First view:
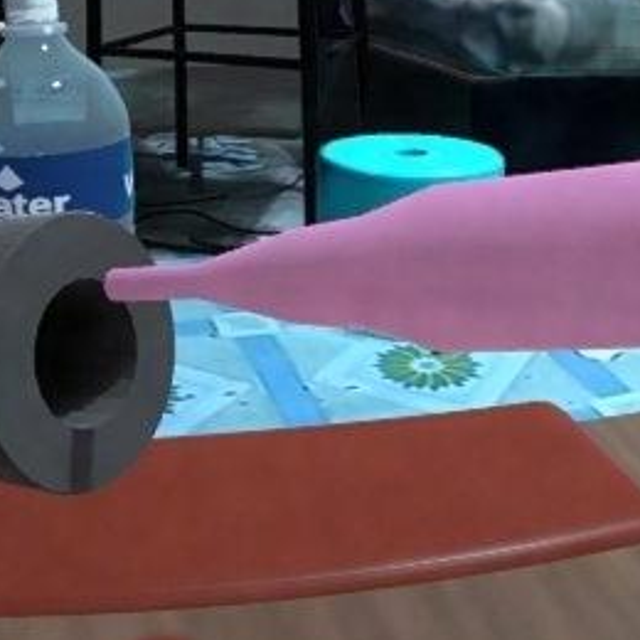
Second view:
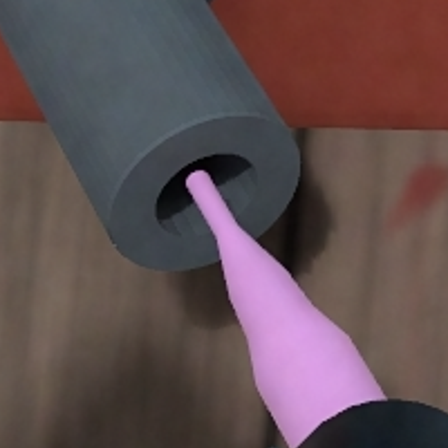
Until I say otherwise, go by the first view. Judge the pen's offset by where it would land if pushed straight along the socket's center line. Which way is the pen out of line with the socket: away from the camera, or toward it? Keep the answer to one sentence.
It is out of line away from the camera.
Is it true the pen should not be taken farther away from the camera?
Yes
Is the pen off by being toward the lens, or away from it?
Away from the lens, 0.8 mm.
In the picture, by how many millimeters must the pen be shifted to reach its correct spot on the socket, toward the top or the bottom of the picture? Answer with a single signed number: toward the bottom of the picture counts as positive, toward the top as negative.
+5.9 mm
